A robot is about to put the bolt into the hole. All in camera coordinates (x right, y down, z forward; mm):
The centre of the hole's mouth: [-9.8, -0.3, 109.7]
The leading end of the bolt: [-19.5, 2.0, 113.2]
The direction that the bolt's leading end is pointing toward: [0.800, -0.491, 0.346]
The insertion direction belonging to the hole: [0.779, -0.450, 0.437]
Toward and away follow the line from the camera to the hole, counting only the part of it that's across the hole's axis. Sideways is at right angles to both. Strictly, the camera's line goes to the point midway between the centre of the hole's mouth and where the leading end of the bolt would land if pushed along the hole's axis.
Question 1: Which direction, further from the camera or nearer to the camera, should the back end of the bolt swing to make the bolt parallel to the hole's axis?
nearer
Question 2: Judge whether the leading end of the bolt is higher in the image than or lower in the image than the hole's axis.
higher
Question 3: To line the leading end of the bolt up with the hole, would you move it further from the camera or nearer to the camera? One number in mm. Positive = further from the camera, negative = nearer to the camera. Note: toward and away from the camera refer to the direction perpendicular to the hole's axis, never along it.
-8
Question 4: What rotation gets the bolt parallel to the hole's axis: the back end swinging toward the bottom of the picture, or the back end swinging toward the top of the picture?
up
